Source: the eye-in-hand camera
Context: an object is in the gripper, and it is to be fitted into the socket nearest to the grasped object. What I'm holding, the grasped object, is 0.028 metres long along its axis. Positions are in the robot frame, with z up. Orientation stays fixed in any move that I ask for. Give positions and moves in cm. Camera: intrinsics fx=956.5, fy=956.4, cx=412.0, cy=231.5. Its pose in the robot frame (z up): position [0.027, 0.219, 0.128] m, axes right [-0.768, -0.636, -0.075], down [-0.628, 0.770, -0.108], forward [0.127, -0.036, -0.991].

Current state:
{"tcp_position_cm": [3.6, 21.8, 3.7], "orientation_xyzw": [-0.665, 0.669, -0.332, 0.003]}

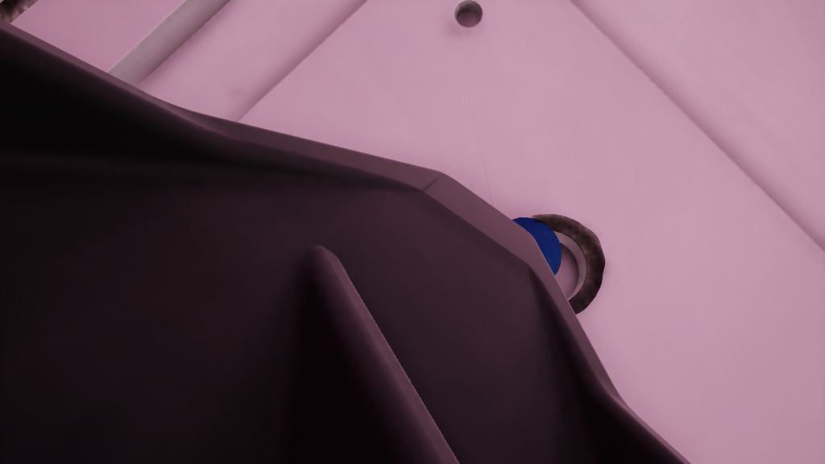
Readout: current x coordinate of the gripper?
3.6
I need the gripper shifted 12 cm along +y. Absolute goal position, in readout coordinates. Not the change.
[3.6, 33.8, 3.7]
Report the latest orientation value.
[-0.665, 0.669, -0.332, 0.003]
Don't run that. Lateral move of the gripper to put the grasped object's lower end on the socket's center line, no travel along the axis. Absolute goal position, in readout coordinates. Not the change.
[3.3, 21.7, 3.7]
